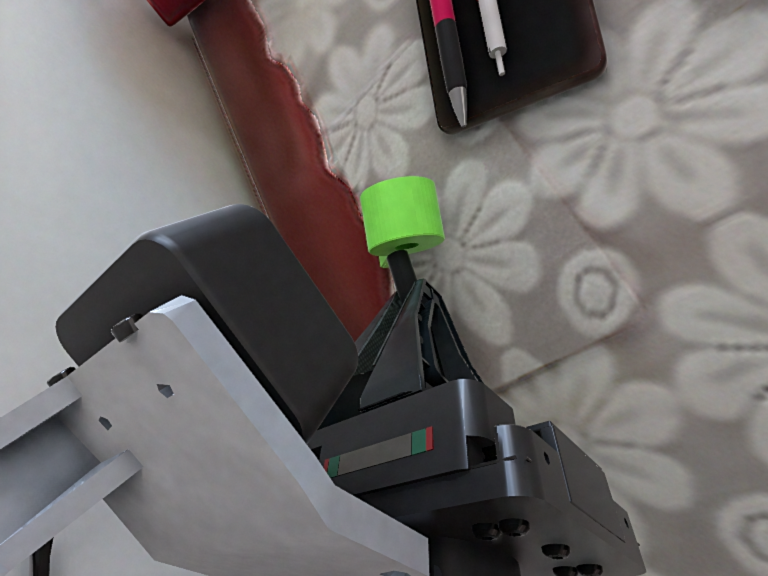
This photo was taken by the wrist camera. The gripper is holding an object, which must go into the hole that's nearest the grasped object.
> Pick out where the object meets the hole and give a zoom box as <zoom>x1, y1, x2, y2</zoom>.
<zoom>340, 220, 440, 320</zoom>
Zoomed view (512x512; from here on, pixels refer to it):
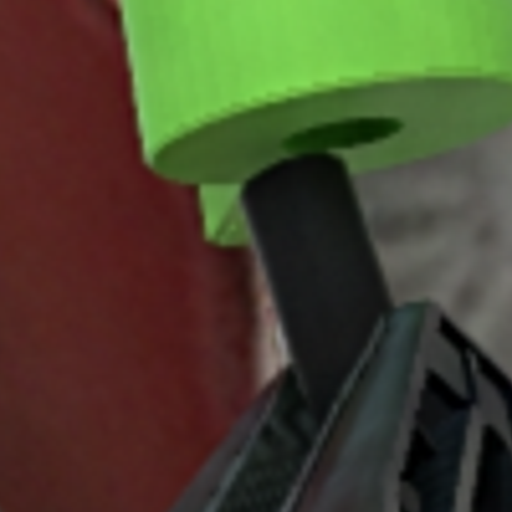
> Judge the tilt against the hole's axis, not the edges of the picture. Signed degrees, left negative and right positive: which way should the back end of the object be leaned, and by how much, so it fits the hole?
-8°
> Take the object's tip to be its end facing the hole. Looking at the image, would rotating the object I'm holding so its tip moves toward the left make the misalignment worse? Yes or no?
Yes
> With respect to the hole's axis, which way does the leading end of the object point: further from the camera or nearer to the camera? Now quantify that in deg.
13° further
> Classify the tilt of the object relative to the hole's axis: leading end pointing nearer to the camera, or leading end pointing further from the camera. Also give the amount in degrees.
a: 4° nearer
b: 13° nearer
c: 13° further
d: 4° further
c
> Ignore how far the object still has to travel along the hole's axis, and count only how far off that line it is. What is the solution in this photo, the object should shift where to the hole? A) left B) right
B
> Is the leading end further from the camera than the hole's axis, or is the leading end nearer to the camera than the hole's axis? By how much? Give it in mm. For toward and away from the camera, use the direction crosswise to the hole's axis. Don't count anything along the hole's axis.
2.8 mm further
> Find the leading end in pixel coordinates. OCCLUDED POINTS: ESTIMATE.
(292, 181)
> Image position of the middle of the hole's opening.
(341, 135)
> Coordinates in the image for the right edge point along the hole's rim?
(404, 124)
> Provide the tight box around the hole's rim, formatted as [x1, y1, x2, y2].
[278, 117, 404, 153]
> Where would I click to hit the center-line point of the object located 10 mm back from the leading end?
(326, 281)
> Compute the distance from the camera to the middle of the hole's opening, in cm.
18.4 cm
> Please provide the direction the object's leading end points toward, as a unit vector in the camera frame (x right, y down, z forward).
[-0.28, -0.89, 0.35]
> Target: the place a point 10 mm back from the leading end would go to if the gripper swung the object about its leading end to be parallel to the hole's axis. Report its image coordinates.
(311, 291)
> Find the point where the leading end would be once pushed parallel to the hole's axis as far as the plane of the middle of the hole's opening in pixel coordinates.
(287, 151)
